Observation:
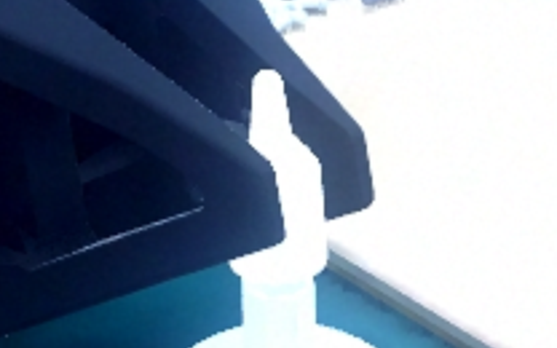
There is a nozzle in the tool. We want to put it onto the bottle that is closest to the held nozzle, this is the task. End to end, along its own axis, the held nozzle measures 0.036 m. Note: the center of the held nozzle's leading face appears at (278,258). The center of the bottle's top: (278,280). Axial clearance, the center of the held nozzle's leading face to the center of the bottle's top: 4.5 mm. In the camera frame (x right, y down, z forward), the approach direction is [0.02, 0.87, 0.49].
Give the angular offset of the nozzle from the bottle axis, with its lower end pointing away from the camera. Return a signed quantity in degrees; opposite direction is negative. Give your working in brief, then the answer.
Lower end at (278,258)
30 mm back along its center line: (274,106)
If it were straight, that would be at (275,110)
The difference has a component of 3.8 px away from the camera
At about 3.05 px/mm, that's 3.8 / 3.05 = 1.2 mm
Its top leans asin(1.2 / 30) = 2° that way, so its lower end points toward the camera
Answer: -2

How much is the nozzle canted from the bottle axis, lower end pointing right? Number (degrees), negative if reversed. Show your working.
Lower end at (278,258)
30 mm back along its center line: (274,106)
If it were straight, that would be at (275,110)
The difference has a component of 0.8 px left
At about 5.9 px/mm, that's 0.8 / 5.9 = 0.1 mm
Its top leans asin(0.1 / 30) = 0° that way
Answer: 0

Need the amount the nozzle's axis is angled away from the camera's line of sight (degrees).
59

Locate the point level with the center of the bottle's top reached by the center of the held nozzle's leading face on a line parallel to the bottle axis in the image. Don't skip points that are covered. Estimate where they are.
(278,280)

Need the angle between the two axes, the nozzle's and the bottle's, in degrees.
2
